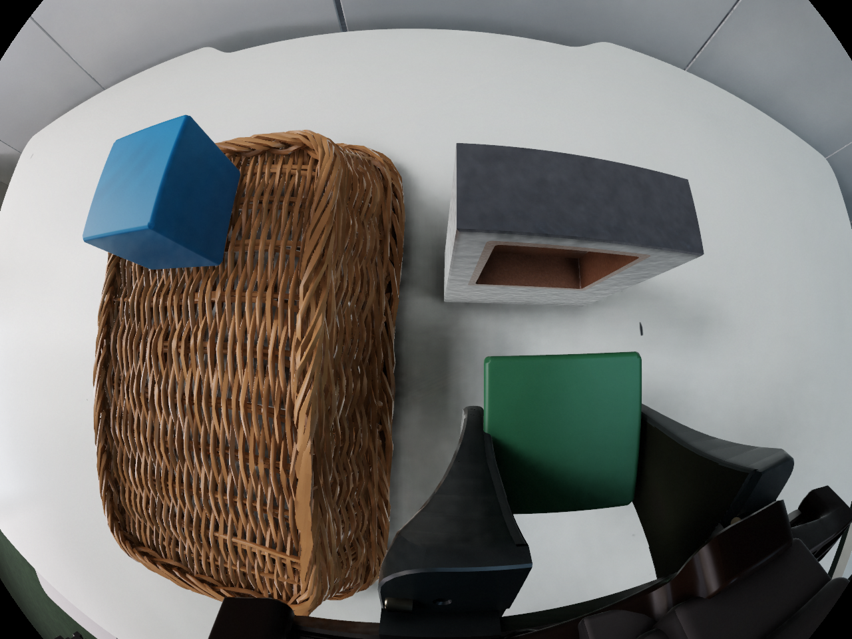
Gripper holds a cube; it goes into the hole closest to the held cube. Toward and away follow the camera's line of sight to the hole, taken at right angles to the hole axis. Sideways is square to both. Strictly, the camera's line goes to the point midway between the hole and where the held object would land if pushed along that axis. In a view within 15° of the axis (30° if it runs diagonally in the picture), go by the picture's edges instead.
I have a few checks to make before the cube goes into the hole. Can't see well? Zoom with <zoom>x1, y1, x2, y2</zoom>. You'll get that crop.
<zoom>410, 180, 770, 540</zoom>
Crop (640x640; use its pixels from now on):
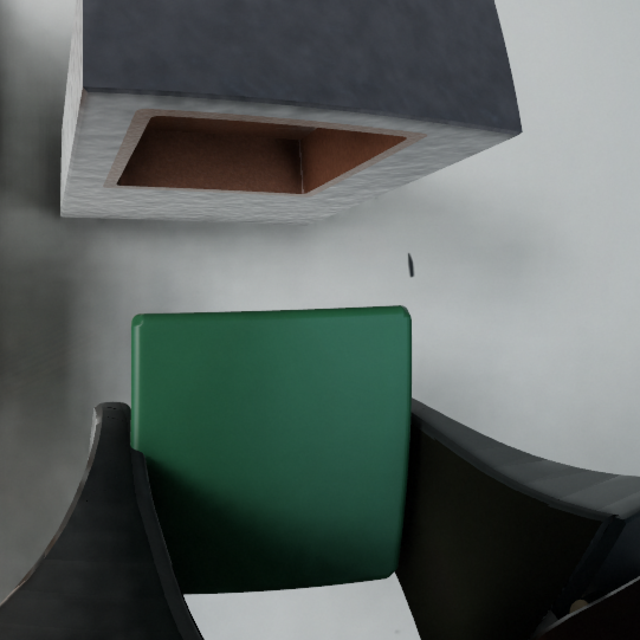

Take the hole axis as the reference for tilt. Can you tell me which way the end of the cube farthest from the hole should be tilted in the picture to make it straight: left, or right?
Left

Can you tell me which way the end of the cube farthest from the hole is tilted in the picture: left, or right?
Right

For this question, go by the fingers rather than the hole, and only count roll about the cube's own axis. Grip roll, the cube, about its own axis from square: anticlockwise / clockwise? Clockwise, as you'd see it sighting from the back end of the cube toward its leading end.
anticlockwise

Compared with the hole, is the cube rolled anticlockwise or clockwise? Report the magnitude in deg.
9.1° anticlockwise

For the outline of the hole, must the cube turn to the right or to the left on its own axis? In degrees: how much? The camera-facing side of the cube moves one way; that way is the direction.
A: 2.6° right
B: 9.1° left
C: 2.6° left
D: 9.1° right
D

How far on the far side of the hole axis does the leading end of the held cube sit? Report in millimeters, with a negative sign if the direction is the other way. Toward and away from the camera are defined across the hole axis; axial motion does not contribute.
-5.2

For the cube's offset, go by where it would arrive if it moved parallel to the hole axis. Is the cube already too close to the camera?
Yes
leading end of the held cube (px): (252, 313)
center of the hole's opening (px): (246, 163)
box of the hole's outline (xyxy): [115, 115, 410, 194]
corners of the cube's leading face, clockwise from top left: (130, 313), (413, 304), (328, 312), (133, 317)
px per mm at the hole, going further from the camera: 1.2
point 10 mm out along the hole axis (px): (248, 207)
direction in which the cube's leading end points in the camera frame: [0.00, -0.99, 0.13]

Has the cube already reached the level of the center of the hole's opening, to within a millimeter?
no
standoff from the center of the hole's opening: 32.7 mm
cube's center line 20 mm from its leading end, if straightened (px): (249, 411)
